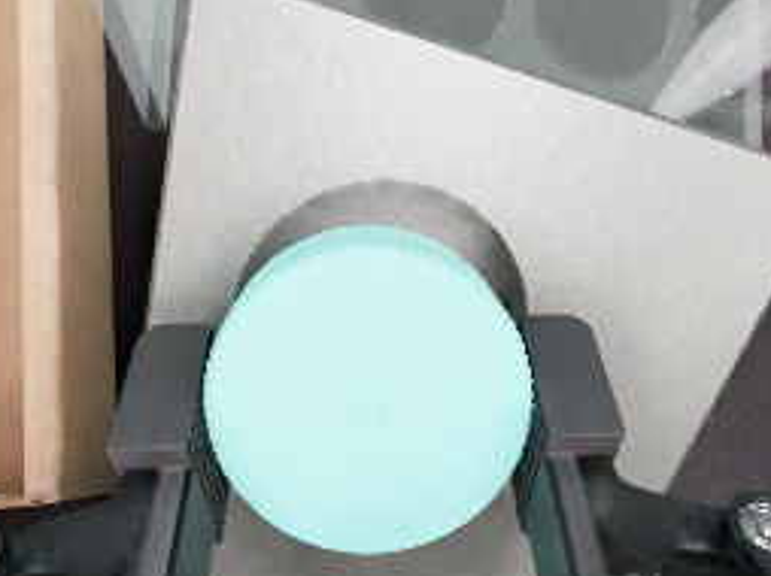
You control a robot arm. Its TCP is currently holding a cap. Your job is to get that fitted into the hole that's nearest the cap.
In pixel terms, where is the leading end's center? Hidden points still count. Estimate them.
(368, 378)
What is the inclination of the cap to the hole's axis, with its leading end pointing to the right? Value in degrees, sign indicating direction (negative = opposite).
3
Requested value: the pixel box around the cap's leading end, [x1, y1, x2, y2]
[220, 226, 514, 508]
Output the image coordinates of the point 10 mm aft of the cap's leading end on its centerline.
(370, 405)
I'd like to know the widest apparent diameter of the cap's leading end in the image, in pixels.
294
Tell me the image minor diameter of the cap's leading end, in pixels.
282
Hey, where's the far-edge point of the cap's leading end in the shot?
(403, 504)
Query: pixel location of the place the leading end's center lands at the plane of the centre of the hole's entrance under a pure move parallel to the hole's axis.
(359, 340)
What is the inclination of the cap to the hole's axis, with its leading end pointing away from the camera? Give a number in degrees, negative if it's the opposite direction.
9
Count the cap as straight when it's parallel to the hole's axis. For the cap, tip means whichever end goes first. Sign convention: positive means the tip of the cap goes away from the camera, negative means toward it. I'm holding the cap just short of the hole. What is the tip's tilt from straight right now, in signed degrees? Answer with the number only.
9
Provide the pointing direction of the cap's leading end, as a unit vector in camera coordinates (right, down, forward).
[-0.05, -0.35, 0.93]
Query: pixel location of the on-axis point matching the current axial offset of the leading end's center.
(394, 373)
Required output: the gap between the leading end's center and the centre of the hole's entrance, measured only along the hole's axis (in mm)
12.3
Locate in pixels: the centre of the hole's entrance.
(382, 335)
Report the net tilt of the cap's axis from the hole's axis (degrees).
10
